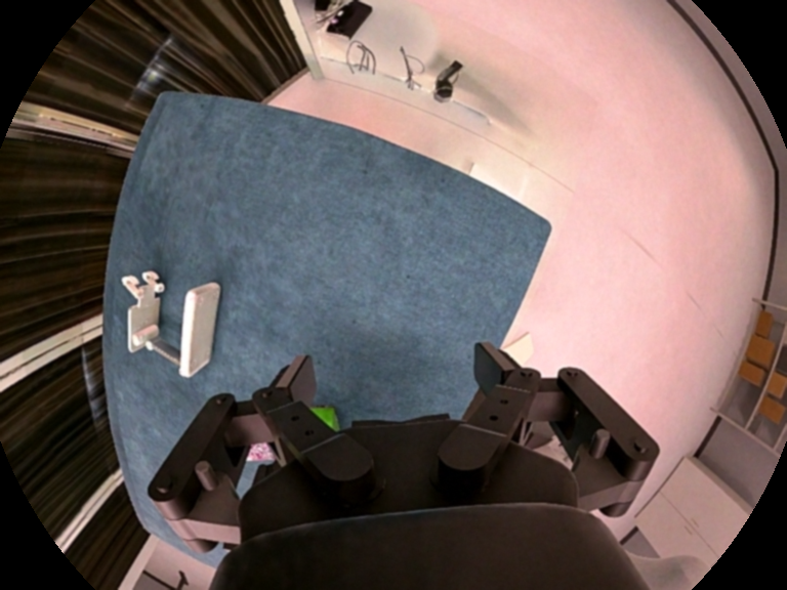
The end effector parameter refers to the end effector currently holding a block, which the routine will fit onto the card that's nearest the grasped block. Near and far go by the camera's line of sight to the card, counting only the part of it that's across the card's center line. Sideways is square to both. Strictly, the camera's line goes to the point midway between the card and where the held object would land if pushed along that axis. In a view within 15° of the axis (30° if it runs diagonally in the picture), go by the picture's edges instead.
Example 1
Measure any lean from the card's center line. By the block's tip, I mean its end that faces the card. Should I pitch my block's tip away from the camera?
Yes.

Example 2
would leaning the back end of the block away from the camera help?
no

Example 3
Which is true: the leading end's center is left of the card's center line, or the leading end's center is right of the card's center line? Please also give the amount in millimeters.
Left, 7 mm

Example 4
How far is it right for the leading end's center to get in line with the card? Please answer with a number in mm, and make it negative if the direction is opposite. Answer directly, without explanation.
7

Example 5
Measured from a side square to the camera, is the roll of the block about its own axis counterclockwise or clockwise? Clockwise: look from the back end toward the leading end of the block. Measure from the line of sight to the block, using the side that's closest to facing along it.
Counterclockwise

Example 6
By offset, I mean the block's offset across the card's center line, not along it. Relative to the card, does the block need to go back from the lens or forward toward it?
Back from the lens, 19 mm.

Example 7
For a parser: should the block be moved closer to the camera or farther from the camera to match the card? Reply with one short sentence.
It should be moved farther from the camera.

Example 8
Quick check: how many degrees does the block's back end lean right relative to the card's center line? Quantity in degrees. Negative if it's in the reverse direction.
6.1

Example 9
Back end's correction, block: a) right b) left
b

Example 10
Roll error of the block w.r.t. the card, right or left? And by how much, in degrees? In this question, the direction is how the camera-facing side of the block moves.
Left, 0.5°
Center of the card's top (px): (319, 431)
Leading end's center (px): (315, 424)
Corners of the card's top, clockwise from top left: (292, 405), (334, 405), (344, 454), (306, 453)
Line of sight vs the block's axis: 50.8°
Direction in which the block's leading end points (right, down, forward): [-0.07, -0.41, 0.91]
